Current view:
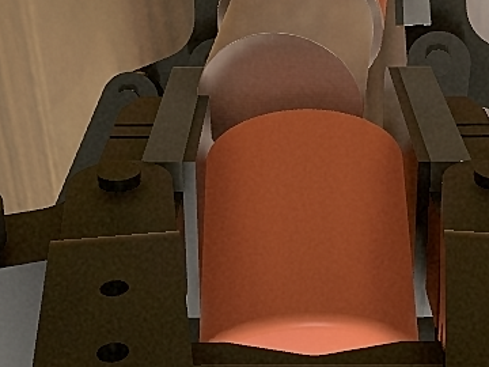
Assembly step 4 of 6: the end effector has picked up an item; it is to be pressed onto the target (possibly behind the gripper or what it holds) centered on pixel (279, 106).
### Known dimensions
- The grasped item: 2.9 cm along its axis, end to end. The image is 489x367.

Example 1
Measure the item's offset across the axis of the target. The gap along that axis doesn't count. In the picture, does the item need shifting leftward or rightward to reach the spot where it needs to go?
It needs shifting leftward.

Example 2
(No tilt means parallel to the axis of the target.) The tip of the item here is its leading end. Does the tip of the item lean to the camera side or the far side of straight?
It leans to the camera side, by 21°.

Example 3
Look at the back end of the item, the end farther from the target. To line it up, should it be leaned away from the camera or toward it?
Toward it

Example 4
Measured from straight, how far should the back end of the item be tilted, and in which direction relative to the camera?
21°, toward the camera

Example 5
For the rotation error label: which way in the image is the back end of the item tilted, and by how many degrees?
Right, 11°

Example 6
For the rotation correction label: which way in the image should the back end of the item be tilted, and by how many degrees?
Left, 11°

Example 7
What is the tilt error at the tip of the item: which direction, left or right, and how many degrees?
Left, 11°

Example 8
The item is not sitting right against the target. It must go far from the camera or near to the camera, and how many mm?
Near to the camera, by 4 mm.

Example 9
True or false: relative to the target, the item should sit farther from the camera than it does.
False
